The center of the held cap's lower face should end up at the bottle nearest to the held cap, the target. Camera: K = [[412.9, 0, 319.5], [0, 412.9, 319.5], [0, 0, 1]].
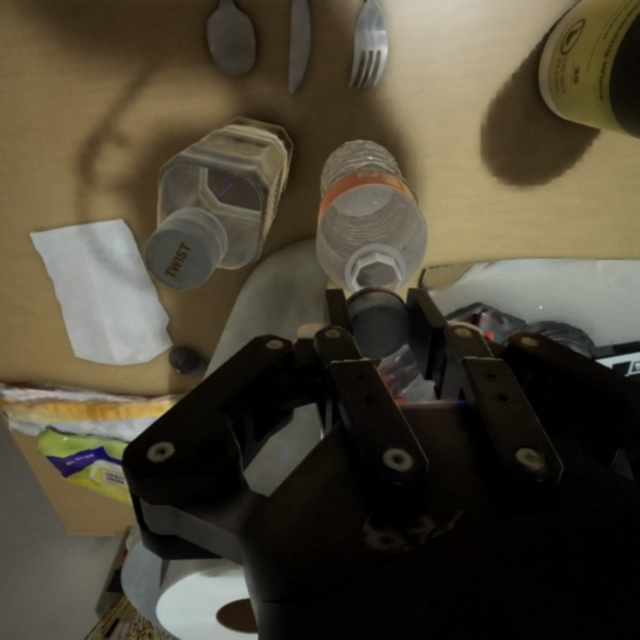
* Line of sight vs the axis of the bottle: 28 deg
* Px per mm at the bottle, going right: 2.1
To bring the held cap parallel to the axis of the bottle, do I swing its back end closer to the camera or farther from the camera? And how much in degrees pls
4 deg farther
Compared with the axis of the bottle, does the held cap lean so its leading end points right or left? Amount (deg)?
6 deg left
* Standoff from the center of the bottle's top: 35 mm
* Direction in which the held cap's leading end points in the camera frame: [-0.05, -0.46, 0.88]
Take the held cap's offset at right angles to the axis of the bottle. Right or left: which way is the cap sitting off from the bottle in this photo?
left
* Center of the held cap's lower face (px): (373, 319)
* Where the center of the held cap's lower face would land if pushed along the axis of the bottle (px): (367, 281)
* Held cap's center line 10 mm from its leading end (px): (377, 331)
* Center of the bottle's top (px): (376, 281)
